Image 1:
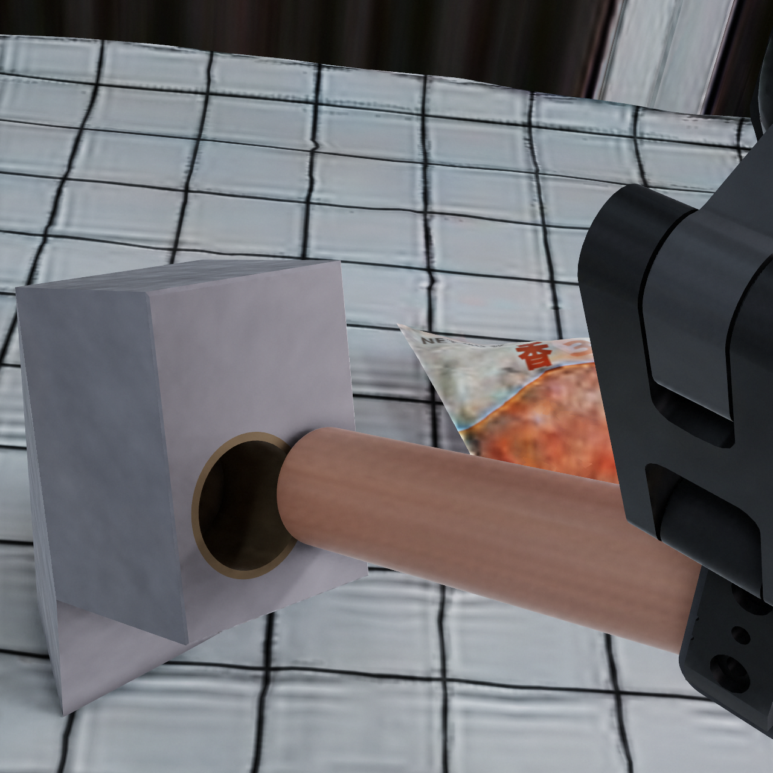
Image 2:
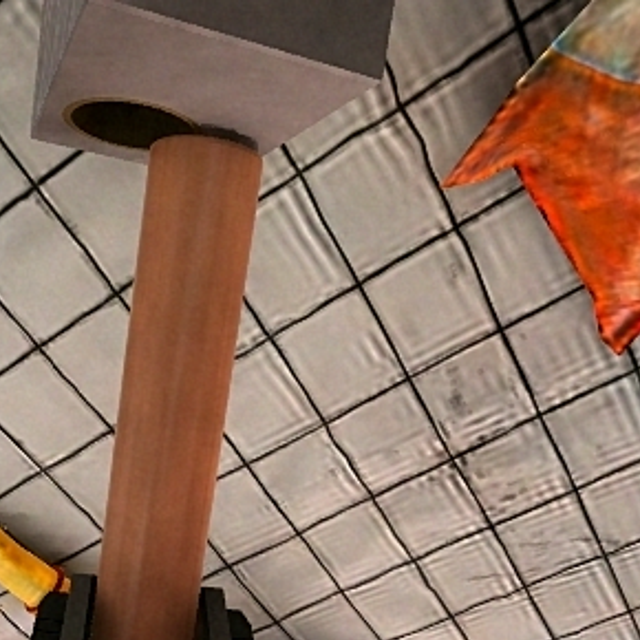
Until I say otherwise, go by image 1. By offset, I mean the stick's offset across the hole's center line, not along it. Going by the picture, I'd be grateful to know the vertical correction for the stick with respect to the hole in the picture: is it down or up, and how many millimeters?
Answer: Down, 7.1 mm
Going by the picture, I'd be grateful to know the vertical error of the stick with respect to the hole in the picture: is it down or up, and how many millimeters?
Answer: Up, 7.1 mm
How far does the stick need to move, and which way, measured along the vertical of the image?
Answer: 7.1 mm toward the bottom
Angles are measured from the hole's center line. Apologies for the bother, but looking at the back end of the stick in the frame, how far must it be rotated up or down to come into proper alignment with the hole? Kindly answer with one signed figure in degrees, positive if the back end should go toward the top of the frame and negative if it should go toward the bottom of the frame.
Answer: +2°
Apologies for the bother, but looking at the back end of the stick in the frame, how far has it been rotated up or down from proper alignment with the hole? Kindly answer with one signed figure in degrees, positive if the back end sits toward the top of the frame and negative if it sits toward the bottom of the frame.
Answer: -2°
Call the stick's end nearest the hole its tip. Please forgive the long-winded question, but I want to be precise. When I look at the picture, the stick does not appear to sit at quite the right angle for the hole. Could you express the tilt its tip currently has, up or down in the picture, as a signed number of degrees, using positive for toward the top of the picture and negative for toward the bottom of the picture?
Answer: +2°
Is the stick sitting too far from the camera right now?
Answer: Yes
